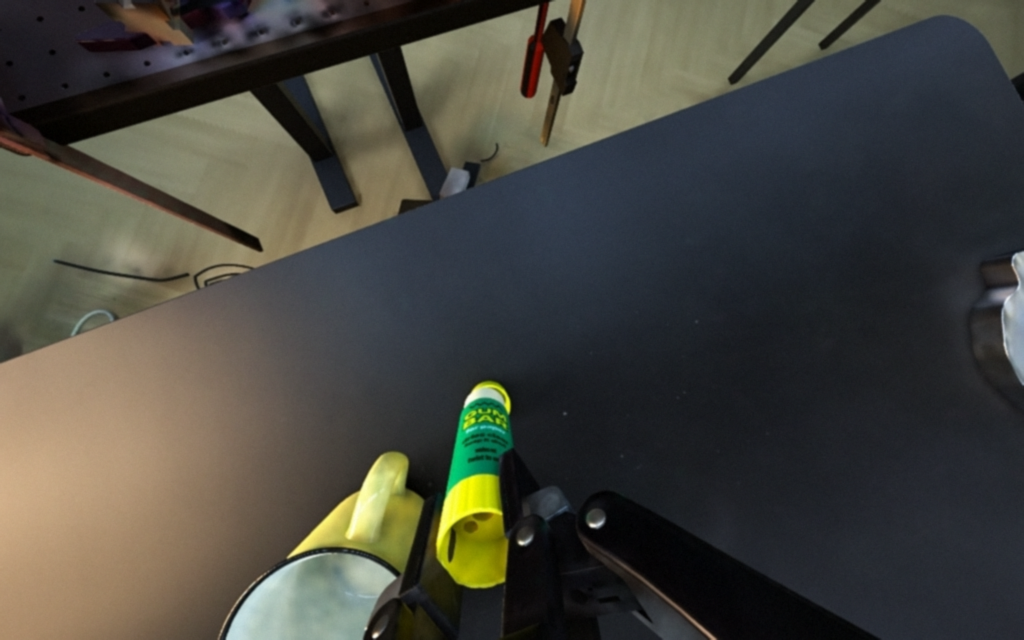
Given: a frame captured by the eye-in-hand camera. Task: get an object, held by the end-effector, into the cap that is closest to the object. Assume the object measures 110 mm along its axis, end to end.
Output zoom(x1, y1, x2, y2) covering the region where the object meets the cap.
zoom(410, 330, 570, 490)
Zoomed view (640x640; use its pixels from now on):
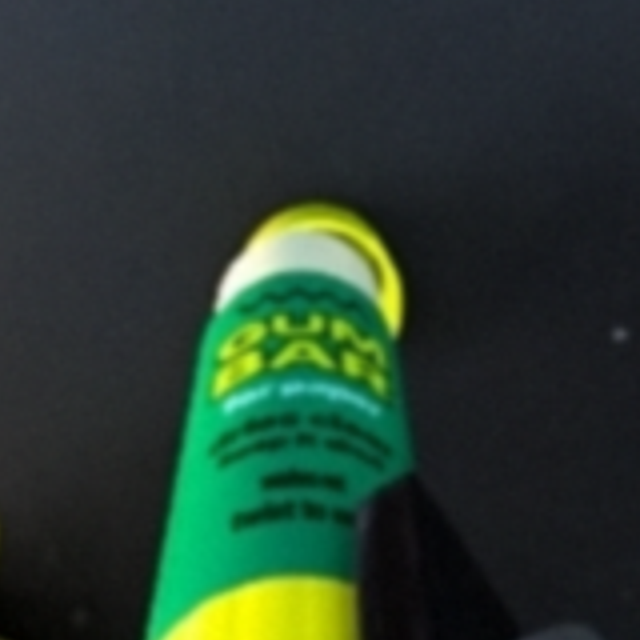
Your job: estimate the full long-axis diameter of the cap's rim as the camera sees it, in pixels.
157 px
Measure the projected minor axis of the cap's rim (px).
150 px
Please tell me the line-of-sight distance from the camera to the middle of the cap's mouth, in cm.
22.5 cm
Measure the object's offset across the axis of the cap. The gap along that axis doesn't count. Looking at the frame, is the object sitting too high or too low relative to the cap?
Too high
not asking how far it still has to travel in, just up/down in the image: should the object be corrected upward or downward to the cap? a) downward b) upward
a
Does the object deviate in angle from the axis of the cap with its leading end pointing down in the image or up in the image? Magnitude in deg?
Up, 14°
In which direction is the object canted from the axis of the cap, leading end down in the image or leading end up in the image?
Up
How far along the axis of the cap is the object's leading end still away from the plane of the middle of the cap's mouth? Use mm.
Can't tell exactly when looking along the axis: about 0 to 20 mm. A look from the side would help.
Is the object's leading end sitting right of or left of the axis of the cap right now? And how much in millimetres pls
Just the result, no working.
Left, 3.1 mm
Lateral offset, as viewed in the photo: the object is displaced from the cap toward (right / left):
Left
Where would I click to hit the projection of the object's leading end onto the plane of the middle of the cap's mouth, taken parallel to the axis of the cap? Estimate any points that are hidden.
(300, 285)
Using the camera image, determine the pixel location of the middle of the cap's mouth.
(317, 306)
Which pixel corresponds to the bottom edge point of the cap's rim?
(316, 385)
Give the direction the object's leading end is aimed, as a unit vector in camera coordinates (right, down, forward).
[-0.08, -0.15, 0.99]
